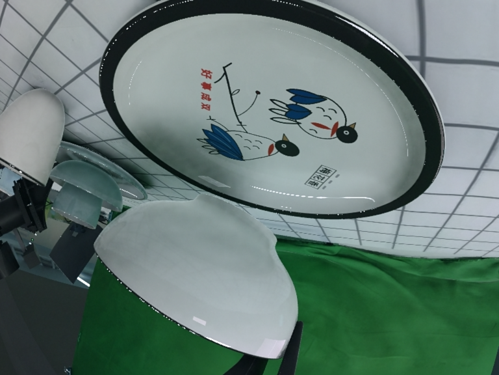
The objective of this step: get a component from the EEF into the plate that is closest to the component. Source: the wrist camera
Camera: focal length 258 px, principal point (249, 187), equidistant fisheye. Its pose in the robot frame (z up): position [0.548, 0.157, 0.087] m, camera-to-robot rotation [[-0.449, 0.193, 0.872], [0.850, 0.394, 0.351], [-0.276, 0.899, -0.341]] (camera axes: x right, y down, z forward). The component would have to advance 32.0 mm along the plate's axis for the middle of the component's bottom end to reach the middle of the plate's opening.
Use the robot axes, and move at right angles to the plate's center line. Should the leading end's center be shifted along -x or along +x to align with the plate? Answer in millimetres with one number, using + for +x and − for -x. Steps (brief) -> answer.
Move right ≈ 1.0 mm, along [-0.37, 0.93, 0.00]
Move farther from the camera ≈ -13.0 mm, along [0.93, 0.37, 0.00]
x: 1.0 × -0.37 + -13.0 × 0.93 = -12.5 mm
Final answer: -12.5
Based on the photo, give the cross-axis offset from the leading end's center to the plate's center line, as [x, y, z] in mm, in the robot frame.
[-12.4, -3.8, 0.0]
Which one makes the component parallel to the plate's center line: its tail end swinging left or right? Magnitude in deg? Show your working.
Leading end at (236, 219)
50 mm back along its center line: (190, 297)
If it were straight, that would be at (209, 306)
The difference has a component of 21.5 px left
At about 1.9 px/mm, that's 21.5 / 1.9 = 11.3 mm
Its tail end leans asin(11.3 / 50) = 13° that way, so its leading end points right
Final answer: right, 13°
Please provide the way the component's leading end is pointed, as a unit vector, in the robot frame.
[-0.06, 0.22, -0.97]
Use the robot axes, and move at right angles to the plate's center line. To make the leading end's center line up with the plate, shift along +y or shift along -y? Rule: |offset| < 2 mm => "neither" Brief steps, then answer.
Move right ≈ 1.0 mm, along [-0.37, 0.93, 0.00]
Move farther from the camera ≈ -13.0 mm, along [0.93, 0.37, 0.00]
y: 1.0 × 0.93 + -13.0 × 0.37 = -3.9 mm
Final answer: -y
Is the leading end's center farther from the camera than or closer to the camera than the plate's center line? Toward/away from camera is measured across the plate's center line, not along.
farther
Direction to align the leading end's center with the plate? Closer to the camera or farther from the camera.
closer
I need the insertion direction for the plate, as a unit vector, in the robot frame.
[0.00, 0.00, -1.00]
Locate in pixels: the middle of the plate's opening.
(256, 160)
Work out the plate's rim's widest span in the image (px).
333 px
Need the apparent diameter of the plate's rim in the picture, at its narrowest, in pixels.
191 px
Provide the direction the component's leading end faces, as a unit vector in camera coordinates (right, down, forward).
[0.48, -0.80, 0.35]
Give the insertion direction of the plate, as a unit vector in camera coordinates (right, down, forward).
[0.28, -0.90, 0.34]
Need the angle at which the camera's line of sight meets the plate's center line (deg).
64°
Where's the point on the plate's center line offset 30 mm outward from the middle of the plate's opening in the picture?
(241, 211)
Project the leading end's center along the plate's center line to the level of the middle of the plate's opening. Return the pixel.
(252, 169)
